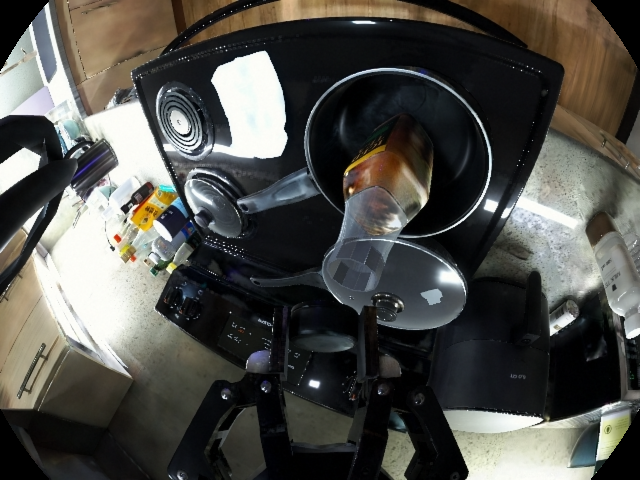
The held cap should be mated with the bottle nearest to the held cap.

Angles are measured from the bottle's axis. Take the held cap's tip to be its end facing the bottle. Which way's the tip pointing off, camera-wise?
Away from the camera.
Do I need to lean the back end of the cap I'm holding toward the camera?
No.
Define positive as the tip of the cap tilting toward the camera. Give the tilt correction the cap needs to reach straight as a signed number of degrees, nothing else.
4
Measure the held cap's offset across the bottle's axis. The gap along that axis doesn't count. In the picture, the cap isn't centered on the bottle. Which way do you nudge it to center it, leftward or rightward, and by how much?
Rightward, 6 mm
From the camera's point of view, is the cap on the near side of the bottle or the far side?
The far side.
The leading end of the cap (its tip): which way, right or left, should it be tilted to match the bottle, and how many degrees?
Right, 20°
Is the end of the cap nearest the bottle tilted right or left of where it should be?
left
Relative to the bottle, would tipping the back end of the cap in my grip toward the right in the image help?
No
